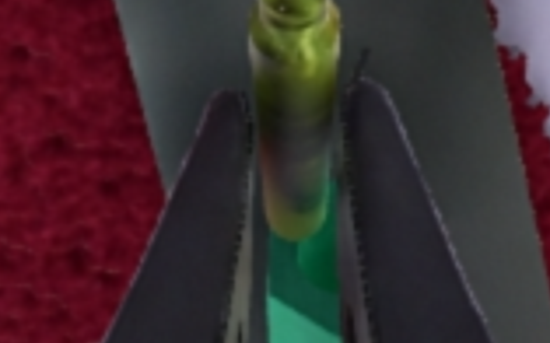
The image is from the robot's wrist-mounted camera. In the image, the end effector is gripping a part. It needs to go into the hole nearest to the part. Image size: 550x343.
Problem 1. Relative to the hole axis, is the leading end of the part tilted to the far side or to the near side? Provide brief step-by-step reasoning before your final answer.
If it were straight, the part would be seen about 33° from end-on
It's seen about 19° from end-on
Its rear end leans 33 - 19 = 14° to the near side, so its leading end points to the far side
Answer: Far side
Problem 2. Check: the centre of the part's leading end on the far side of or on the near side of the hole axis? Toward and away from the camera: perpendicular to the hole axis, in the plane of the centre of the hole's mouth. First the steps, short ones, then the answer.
Leading end at [296, 208], hole at [337, 252]
Gap along the axis ≈ 6.2 mm
Pushed straight in, it lands at [296, 237]
Its miss has a component of 14.8 px to the far side
Scale that way ≈ 7.6 px/mm
Offset = 14.8 / 7.6 = 1.9 mm
Answer: Far side
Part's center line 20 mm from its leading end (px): [295, 143]
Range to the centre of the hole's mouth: 13.5 cm
